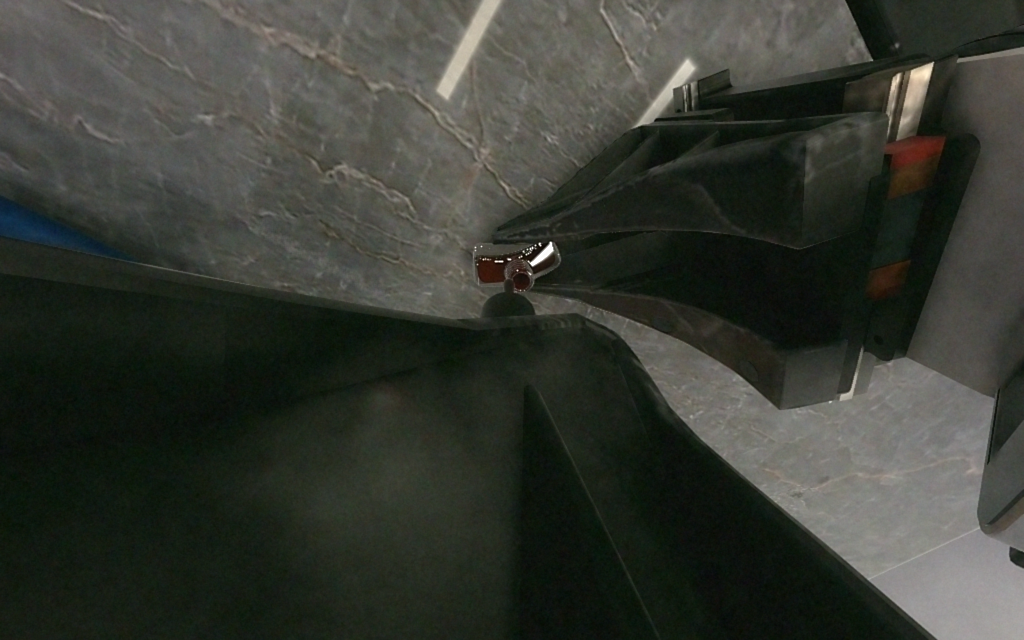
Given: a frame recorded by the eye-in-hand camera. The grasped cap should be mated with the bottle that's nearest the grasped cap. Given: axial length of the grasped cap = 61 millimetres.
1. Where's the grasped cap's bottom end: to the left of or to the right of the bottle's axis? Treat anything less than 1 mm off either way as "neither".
left
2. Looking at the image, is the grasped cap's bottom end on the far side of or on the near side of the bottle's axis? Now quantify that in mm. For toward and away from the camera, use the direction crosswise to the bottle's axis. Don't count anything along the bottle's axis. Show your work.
Leading end at [508, 282], bottle at [521, 281]
Gap along the axis ≈ 23.4 mm
Pushed straight in, it lands at [504, 260]
Its miss has a component of 24.3 px to the near side
Scale that way ≈ 2.3 px/mm
Offset = 24.3 / 2.3 = 10.6 mm
So: 10.6 mm to the near side
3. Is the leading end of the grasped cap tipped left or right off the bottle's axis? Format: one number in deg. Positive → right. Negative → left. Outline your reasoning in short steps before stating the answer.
Leading end at [508, 282]
20 mm back along its center line: [507, 309]
If it were straight, that would be at [514, 309]
The difference has a component of 6.4 px left
At about 3.5 px/mm, that's 6.4 / 3.5 = 1.8 mm
Its tail end leans asin(1.8 / 20) = 5° that way, so its leading end points right
So: 5
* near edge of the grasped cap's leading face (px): [507, 277]
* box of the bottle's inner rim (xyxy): [512, 273, 529, 289]
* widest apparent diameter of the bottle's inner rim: 18 px
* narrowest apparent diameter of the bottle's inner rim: 16 px
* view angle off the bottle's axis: 23 degrees
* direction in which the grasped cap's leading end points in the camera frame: [0.01, -0.48, 0.88]
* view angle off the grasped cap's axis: 22 degrees
